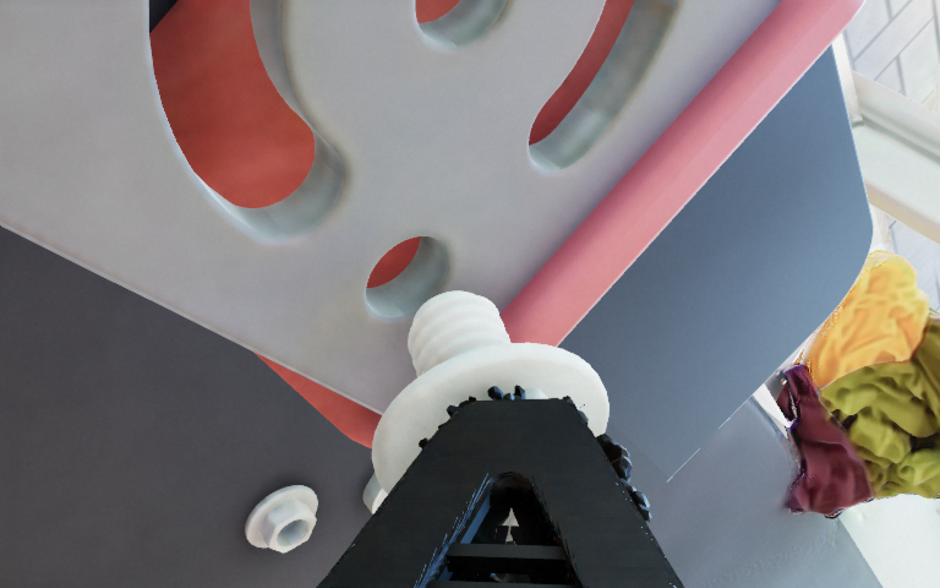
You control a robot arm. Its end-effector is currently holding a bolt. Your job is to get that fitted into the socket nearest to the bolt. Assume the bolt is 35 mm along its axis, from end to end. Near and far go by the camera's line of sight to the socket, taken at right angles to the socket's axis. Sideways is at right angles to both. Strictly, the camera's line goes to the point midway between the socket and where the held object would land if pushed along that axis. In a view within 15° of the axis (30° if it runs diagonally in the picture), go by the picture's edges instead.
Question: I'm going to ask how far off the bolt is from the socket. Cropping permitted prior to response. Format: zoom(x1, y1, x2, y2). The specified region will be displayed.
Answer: zoom(340, 220, 640, 520)
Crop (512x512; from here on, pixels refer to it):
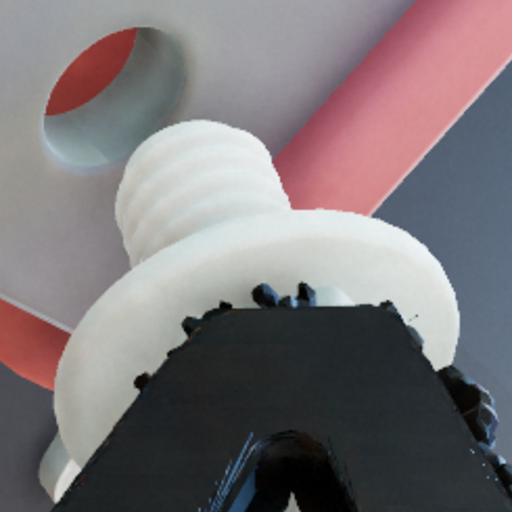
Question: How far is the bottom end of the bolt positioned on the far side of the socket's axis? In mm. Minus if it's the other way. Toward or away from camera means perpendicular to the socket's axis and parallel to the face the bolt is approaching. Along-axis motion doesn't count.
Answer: 3.5
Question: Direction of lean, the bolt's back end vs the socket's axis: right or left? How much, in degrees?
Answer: Left, 17 degrees
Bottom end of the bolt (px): (191, 172)
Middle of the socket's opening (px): (117, 100)
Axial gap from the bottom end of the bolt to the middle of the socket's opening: 9.5 mm
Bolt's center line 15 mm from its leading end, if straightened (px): (287, 269)
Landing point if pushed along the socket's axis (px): (135, 116)
